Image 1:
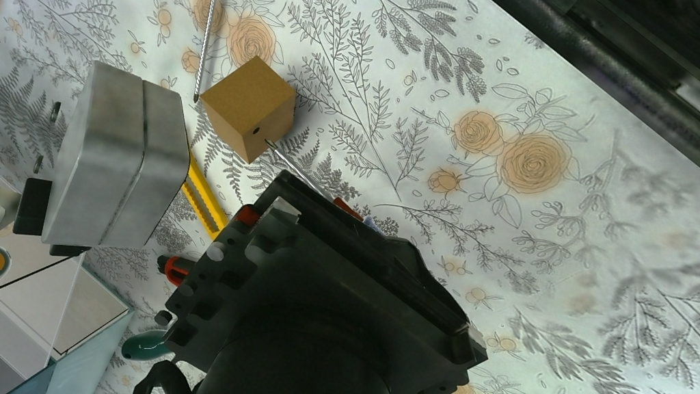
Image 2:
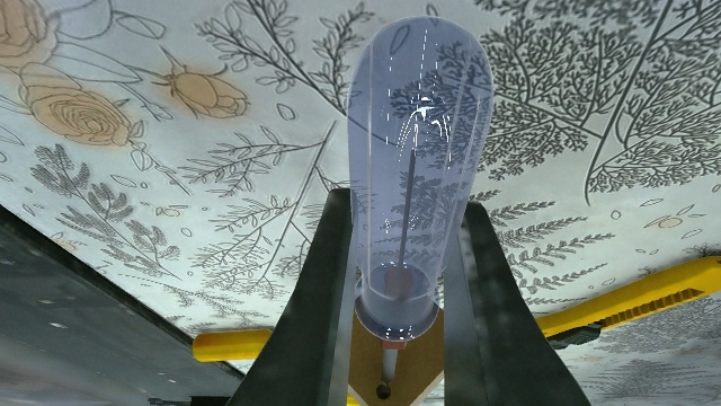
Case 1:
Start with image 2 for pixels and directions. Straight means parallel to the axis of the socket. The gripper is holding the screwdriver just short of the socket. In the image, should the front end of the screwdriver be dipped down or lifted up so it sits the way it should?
up
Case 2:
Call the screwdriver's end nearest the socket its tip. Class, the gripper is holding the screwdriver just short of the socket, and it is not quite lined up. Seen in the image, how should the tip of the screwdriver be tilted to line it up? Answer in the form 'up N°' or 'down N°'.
up 4°
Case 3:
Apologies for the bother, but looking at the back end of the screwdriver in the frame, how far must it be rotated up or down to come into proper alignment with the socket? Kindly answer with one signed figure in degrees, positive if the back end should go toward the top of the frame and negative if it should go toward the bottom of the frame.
-4°
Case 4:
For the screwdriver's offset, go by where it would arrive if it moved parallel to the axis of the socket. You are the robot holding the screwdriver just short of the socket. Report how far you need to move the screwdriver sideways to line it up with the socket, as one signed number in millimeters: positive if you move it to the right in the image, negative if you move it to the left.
-1.4 mm
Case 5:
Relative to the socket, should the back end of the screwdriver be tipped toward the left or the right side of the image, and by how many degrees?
Toward the left side, 2 degrees
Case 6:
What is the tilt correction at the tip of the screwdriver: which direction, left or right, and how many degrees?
Right, 2°
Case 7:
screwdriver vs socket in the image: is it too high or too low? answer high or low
high
